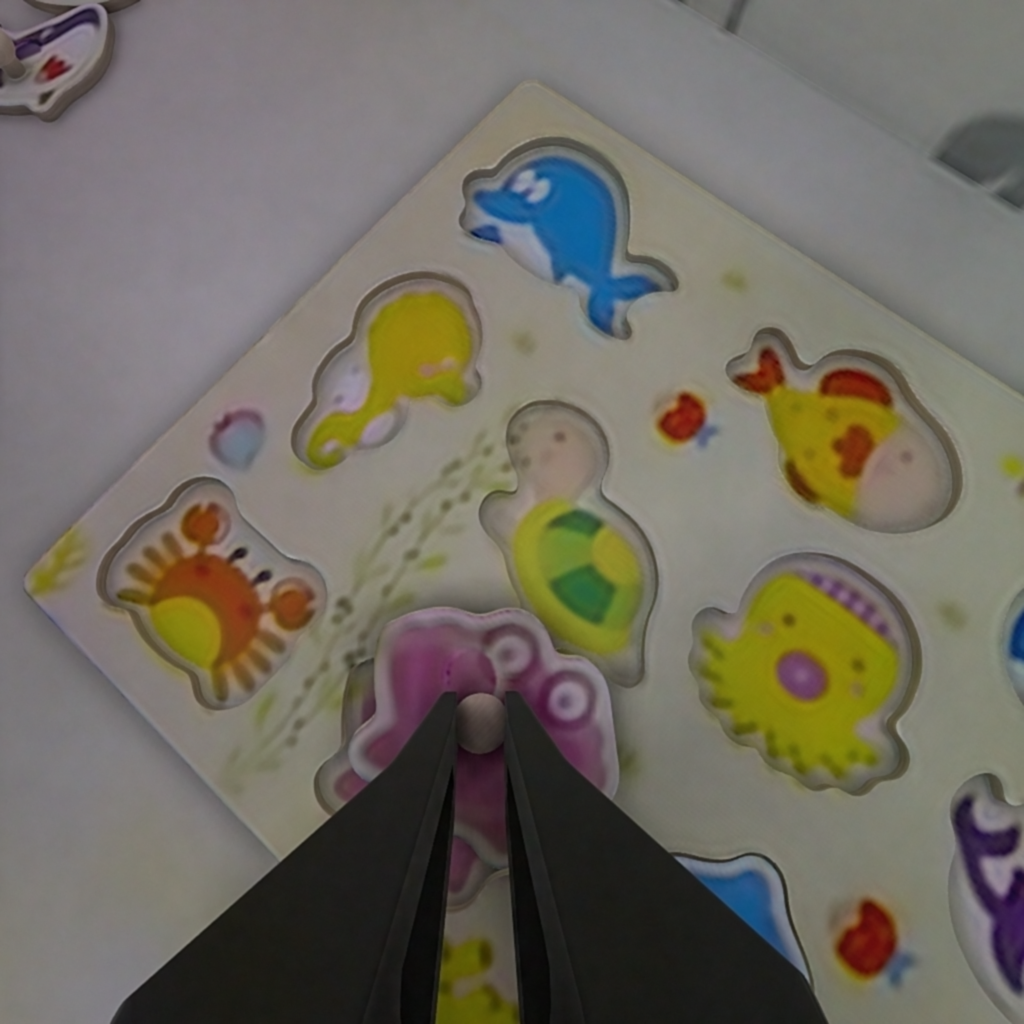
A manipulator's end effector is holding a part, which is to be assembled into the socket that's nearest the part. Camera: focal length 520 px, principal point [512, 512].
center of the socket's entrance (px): [444, 764]
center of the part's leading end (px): [488, 720]
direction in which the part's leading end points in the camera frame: [-0.08, 0.05, 1.00]
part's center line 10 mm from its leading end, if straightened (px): [485, 728]
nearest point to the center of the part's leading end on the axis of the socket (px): [438, 775]
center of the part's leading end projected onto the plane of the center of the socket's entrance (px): [491, 714]
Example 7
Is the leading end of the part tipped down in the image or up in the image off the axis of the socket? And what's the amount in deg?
9 degrees up
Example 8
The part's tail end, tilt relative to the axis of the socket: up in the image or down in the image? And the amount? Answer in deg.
9 degrees down
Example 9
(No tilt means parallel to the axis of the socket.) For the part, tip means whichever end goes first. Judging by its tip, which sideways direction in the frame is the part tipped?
Left
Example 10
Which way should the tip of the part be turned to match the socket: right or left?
Right
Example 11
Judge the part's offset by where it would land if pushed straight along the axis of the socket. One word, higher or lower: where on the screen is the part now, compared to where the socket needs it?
higher
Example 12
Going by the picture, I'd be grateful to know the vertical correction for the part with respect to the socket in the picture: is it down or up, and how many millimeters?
Down, 11.9 mm
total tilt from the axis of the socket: 11 degrees
